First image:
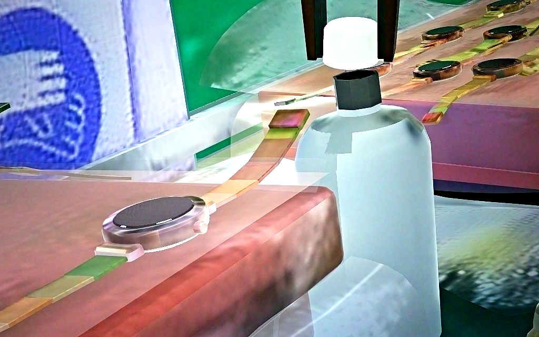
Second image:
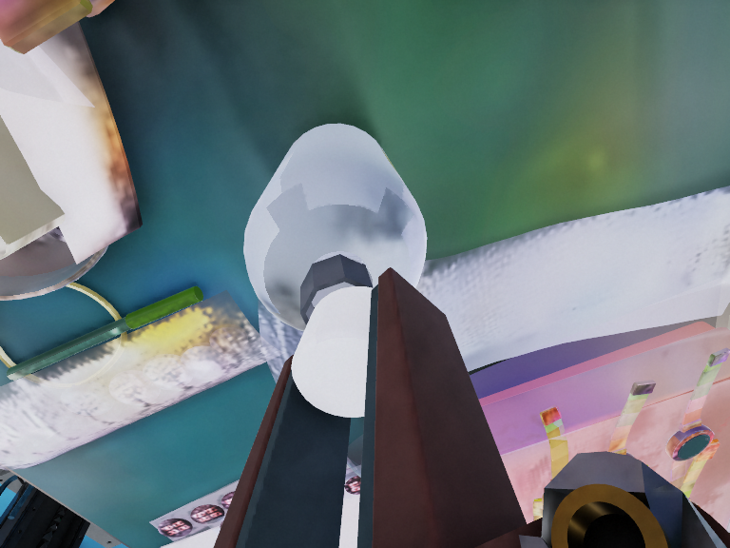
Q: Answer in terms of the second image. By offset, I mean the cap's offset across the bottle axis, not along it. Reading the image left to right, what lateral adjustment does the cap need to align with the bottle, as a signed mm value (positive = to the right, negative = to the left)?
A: -4.0 mm
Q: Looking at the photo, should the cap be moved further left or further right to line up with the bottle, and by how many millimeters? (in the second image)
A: Further left, 4.0 mm
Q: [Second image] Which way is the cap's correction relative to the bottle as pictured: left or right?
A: Left
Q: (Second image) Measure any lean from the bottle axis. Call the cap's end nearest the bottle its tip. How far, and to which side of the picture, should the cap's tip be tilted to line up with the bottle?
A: 11° to the left
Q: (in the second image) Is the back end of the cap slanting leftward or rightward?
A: It slants leftward.
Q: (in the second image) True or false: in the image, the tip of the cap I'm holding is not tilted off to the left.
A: True
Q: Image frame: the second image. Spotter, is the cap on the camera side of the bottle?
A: No
